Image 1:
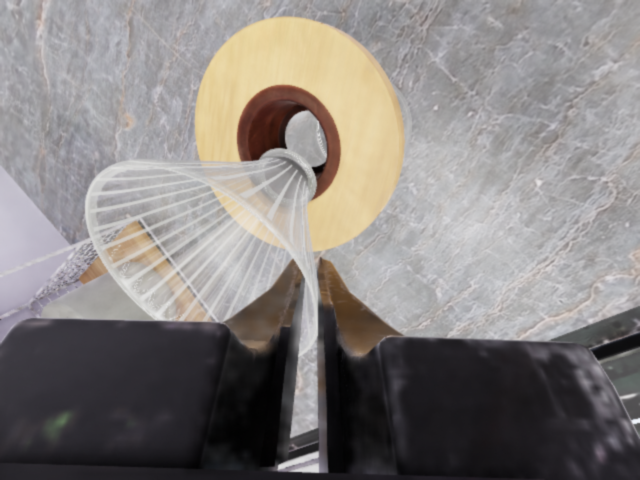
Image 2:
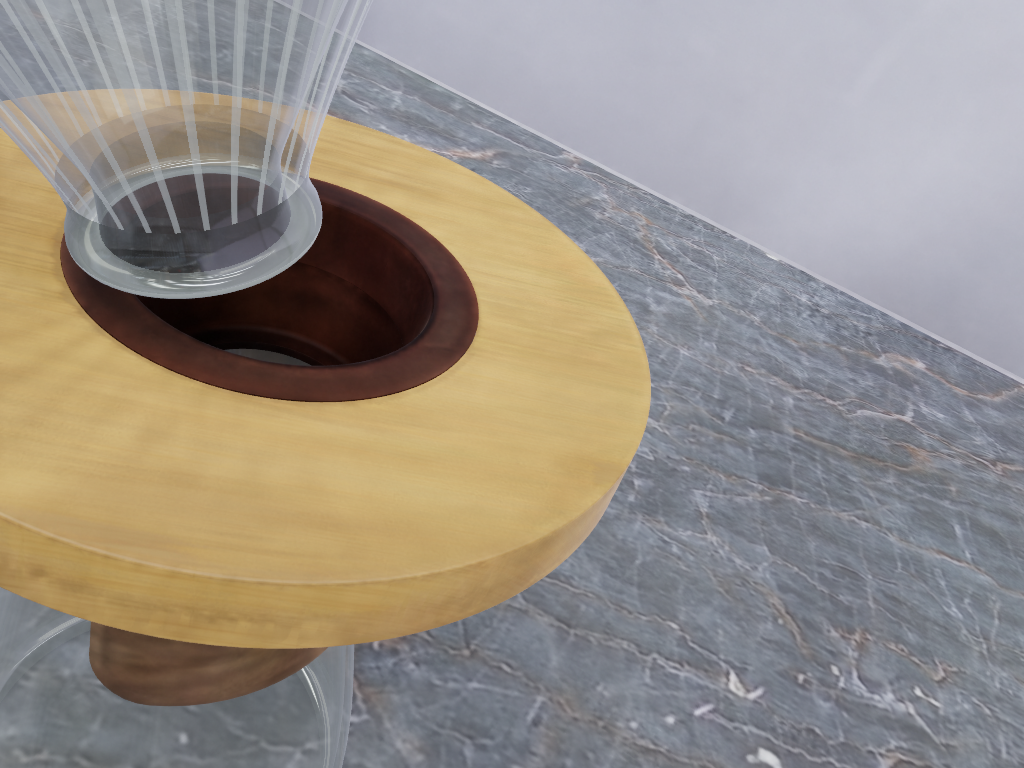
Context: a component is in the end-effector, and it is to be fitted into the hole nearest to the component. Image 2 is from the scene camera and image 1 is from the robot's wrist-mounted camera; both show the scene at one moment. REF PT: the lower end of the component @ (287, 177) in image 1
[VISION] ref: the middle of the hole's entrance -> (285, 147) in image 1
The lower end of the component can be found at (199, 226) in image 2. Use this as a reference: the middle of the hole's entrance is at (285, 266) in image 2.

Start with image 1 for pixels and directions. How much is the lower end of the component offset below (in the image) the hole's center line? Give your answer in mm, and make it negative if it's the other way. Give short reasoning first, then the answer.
Leading end at (287, 177), hole at (285, 147)
Gap along the axis ≈ 8.5 mm
Pushed straight in, it lands at (294, 174)
Its miss has a component of 27.6 px toward the bottom of the picture
Scale that way ≈ 1.92 px/mm
Offset = 27.6 / 1.92 = 14.4 mm
So: 14.4

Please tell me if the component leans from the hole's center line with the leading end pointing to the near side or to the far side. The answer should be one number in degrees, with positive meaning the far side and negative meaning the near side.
-4
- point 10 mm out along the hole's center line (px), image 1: (276, 151)
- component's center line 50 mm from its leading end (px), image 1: (237, 234)
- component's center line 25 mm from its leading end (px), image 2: (163, 50)
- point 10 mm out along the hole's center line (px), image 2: (295, 209)
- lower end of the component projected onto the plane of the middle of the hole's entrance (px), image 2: (193, 276)

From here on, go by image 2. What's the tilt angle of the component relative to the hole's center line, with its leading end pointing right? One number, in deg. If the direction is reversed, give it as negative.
14
